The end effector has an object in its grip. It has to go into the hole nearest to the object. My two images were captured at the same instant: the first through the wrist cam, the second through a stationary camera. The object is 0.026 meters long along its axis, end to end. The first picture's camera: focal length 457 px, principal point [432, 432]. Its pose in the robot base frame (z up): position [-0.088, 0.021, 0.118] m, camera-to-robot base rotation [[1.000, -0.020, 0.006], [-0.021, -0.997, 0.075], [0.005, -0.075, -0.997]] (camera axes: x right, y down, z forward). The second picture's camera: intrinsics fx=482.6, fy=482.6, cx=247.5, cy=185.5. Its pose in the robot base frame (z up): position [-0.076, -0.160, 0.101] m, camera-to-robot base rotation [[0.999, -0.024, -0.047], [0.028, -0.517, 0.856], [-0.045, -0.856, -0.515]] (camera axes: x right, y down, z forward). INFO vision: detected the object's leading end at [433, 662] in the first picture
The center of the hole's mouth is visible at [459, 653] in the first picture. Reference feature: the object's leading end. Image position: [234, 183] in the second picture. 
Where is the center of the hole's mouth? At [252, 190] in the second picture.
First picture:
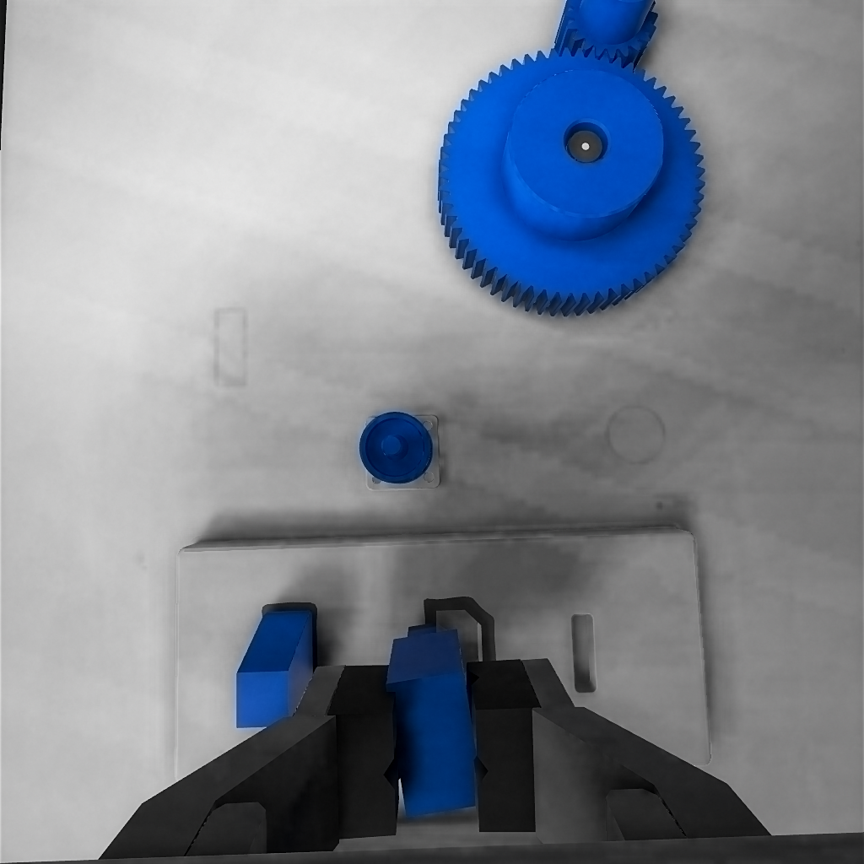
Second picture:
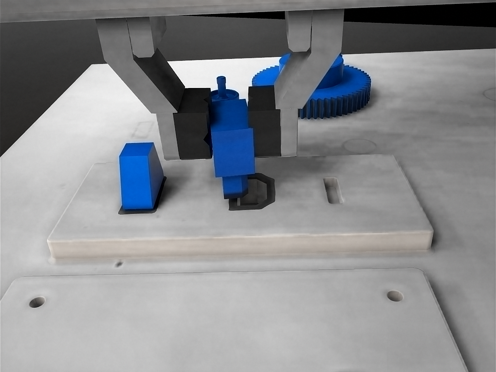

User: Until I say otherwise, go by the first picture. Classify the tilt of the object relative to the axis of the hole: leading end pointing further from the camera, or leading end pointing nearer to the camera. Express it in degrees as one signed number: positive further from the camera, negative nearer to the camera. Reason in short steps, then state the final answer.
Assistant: Leading end at [433, 662]
20 mm back along its center line: [434, 720]
If it were straight, that would be at [434, 713]
The difference has a component of 7.6 px further from the camera
At about 6.18 px/mm, that's 7.6 / 6.18 = 1.2 mm
Its tail end leans asin(1.2 / 20) = 3° that way, so its leading end points nearer to the camera
Answer: -3
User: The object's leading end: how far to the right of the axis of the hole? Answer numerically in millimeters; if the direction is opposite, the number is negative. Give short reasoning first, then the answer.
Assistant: Leading end at [433, 662], hole at [459, 653]
Gap along the axis ≈ 3.1 mm
Pushed straight in, it lands at [433, 656]
Its miss has a component of 27.0 px to the left
Scale that way ≈ 4.56 px/mm
Offset = 27.0 / 4.56 = 5.9 mm
Answer: -5.9
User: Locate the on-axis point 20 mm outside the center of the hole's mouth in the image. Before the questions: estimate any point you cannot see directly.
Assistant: [467, 700]
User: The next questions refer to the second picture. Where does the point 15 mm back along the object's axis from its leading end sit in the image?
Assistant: [231, 145]
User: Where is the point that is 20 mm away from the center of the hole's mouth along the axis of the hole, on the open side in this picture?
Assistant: [249, 137]
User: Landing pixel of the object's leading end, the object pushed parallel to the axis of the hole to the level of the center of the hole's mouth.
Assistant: [234, 191]
